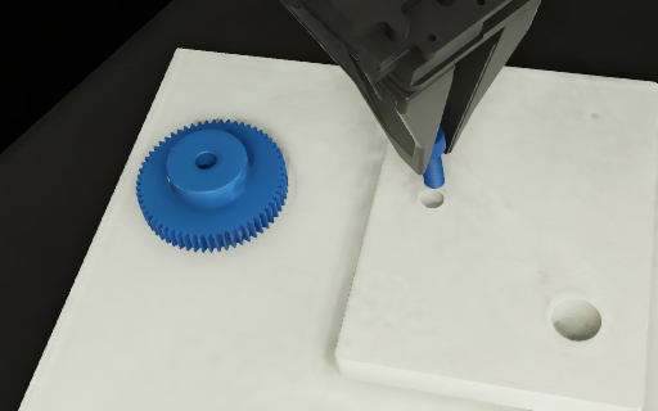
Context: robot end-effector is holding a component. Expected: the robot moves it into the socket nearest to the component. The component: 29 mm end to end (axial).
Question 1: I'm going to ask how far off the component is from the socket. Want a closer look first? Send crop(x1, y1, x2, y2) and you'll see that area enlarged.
crop(390, 110, 520, 240)
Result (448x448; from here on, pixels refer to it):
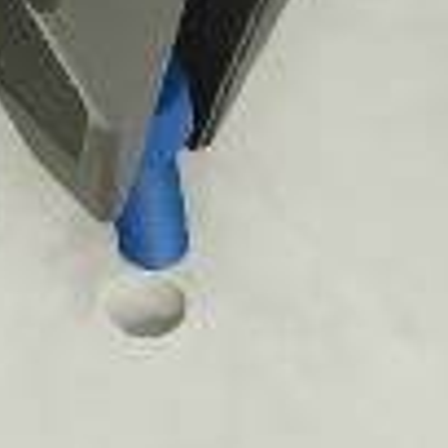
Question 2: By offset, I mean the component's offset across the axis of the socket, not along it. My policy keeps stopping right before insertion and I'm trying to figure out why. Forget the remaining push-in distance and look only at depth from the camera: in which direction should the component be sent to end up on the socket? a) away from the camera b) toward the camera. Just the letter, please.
b
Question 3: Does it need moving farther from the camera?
No.
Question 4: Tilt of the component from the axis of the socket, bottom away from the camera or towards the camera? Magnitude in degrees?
0°
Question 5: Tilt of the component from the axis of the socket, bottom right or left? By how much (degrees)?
6° right
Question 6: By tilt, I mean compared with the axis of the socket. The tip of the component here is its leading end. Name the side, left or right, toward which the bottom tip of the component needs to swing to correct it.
left
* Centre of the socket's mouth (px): [146, 304]
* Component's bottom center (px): [154, 244]
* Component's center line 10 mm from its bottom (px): [144, 189]
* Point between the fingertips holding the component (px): [115, 149]
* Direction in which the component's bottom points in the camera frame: [0.19, 0.59, 0.79]
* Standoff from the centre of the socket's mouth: 6.2 mm
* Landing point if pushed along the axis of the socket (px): [154, 277]
